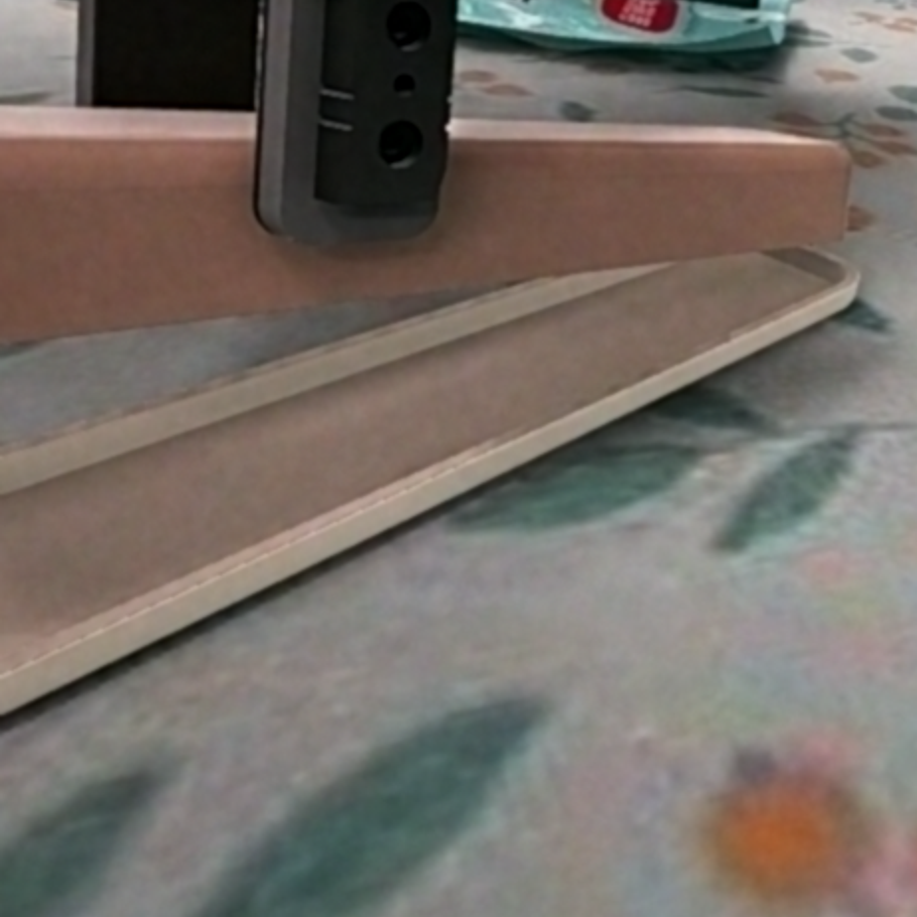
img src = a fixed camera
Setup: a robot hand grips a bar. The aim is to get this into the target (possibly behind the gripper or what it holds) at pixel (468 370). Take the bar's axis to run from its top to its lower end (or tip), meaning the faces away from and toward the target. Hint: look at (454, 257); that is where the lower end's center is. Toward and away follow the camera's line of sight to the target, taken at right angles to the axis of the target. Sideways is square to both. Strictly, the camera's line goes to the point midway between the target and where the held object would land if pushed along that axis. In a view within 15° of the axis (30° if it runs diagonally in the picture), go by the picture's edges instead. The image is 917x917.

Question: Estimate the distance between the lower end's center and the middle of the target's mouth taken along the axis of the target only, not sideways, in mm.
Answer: 23 mm
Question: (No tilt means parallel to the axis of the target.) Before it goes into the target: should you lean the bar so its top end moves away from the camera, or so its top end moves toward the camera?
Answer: toward
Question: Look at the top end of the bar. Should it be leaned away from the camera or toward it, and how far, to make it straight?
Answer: Toward the camera, 12.8 degrees
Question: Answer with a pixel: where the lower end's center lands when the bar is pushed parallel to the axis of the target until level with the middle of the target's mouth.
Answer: (454, 368)
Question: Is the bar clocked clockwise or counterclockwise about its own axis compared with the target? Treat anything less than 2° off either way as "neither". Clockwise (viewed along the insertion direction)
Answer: neither
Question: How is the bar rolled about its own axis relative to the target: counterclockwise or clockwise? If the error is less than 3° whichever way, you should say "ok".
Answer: ok
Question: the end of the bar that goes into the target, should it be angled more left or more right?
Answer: right
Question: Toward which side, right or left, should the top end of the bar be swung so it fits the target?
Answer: left
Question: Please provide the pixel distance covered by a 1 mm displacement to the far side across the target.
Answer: 2.6
